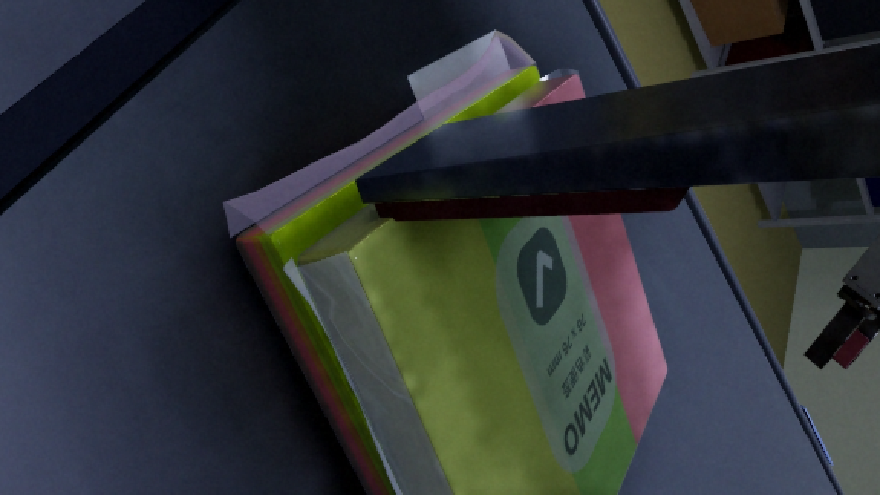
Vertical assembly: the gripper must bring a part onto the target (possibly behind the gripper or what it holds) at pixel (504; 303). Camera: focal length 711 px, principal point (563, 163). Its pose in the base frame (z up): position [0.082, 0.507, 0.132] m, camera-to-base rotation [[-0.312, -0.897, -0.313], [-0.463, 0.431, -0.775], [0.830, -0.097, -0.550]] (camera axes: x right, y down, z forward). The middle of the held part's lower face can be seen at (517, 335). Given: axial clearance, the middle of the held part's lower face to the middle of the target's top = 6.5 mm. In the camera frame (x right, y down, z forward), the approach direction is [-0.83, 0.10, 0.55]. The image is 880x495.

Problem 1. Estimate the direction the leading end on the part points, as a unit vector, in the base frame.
[0.01, 0.10, -0.99]
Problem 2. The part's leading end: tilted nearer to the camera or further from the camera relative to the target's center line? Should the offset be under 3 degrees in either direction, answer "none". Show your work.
If it were straight, the part would be seen about 53° from end-on
It's seen about 58° from end-on
Its tail end leans 58 - 53 = 5° further from the camera, so its leading end points nearer to the camera
So: Nearer
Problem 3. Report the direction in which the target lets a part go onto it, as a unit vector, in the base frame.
[0.00, 0.00, -1.00]
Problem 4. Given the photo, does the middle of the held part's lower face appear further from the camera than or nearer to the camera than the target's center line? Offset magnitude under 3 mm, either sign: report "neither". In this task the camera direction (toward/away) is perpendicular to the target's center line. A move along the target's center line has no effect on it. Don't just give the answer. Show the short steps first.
Leading end at (517, 335), target at (504, 303)
Gap along the axis ≈ 6.5 mm
Pushed straight on, it lands at (490, 333)
Its miss has a component of 11.9 px nearer to the camera
Scale that way ≈ 3.17 px/mm
Offset = 11.9 / 3.17 = 3.8 mm
So: Nearer
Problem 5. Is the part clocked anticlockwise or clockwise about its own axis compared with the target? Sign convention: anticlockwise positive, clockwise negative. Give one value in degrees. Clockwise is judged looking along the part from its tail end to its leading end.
-2
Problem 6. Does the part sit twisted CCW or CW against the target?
It sits twisted 2° CW.
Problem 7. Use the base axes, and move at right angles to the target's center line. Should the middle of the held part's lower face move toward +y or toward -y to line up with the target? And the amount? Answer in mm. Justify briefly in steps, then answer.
Move toward the bottom of the picture ≈ -6.1 mm, along [-0.80, 0.60, 0.00]
Move further from the camera ≈ 3.7 mm, along [-0.60, -0.80, 0.00]
y: -6.1 × 0.6 + 3.7 × -0.8 = -6.6 mm
So: -y, 6.6 mm
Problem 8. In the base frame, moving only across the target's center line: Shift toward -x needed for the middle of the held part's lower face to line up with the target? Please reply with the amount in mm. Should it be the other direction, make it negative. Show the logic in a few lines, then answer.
Move toward the bottom of the picture ≈ -6.1 mm, along [-0.80, 0.60, 0.00]
Move further from the camera ≈ 3.7 mm, along [-0.60, -0.80, 0.00]
x: -6.1 × -0.8 + 3.7 × -0.6 = 2.7 mm
So: -2.7
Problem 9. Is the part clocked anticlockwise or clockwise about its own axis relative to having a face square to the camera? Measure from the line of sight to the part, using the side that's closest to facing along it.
Anticlockwise
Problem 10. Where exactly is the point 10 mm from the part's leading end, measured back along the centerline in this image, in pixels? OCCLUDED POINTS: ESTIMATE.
(563, 333)
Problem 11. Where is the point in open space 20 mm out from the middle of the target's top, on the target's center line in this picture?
(588, 304)
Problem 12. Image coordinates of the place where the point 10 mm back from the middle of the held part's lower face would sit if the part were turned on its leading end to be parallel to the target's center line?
(560, 336)
